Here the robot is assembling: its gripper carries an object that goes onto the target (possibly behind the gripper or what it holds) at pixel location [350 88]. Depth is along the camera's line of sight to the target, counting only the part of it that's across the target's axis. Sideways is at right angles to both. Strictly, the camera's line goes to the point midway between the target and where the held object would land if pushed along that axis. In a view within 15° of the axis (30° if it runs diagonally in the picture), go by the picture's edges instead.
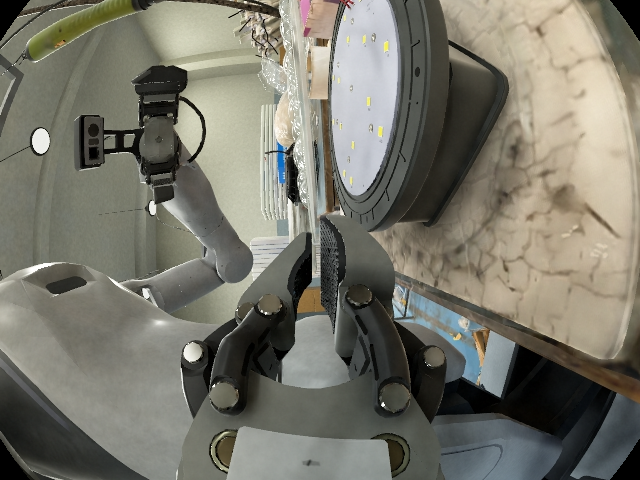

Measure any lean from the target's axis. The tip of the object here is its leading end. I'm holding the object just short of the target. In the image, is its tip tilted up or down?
Up

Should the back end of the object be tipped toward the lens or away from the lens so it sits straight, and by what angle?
Toward the lens, 3°

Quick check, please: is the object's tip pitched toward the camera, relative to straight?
Yes

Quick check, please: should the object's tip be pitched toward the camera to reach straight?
No

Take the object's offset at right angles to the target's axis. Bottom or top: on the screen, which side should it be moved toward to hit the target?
top

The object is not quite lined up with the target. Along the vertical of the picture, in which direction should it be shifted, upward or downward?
Upward
